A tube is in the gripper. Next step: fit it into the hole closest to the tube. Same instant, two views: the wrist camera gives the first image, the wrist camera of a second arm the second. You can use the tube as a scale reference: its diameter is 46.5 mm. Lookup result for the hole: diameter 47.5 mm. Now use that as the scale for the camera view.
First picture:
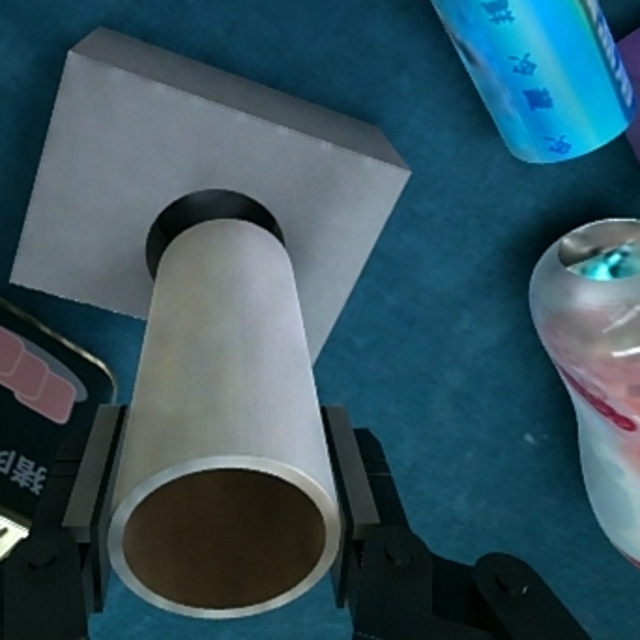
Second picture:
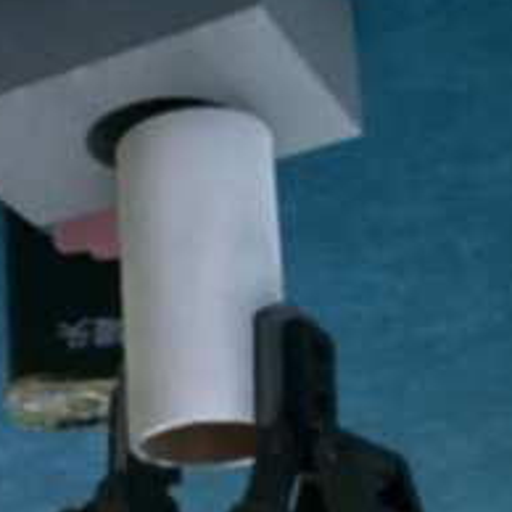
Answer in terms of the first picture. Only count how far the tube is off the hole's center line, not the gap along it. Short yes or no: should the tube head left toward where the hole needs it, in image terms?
Yes
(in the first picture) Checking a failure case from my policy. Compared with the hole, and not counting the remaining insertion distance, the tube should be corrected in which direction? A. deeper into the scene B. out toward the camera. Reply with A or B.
B
